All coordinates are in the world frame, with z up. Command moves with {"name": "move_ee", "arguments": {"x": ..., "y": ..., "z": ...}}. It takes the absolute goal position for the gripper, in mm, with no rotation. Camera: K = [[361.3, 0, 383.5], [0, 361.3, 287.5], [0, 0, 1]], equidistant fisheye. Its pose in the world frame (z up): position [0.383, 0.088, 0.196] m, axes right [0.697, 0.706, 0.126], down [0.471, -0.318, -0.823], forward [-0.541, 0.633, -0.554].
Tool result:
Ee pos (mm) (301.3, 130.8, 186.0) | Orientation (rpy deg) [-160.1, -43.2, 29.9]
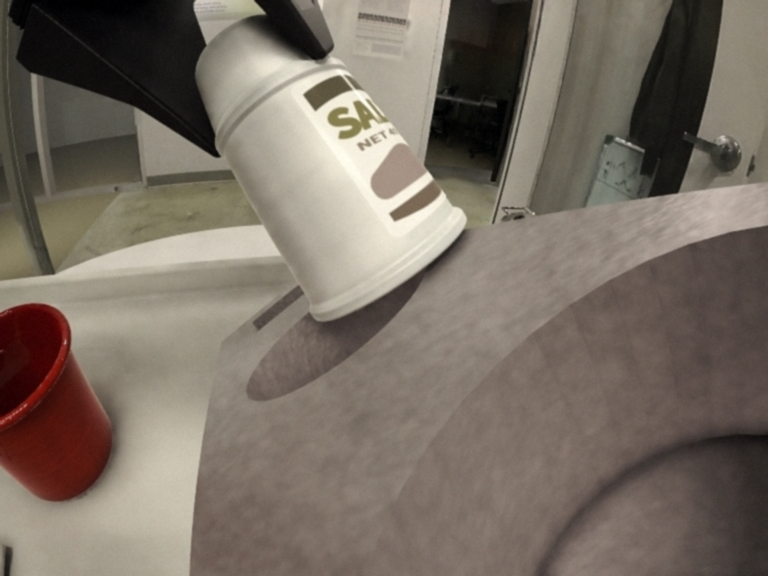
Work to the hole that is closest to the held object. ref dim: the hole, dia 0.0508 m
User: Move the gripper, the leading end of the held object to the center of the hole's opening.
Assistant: {"name": "move_ee", "arguments": {"x": 303.3, "y": 111.3, "z": 178.3}}
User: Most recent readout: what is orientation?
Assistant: [-160.1, -43.2, 29.9]
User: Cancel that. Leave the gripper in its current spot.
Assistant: {"name": "move_ee", "arguments": {"x": 301.3, "y": 130.8, "z": 186.0}}
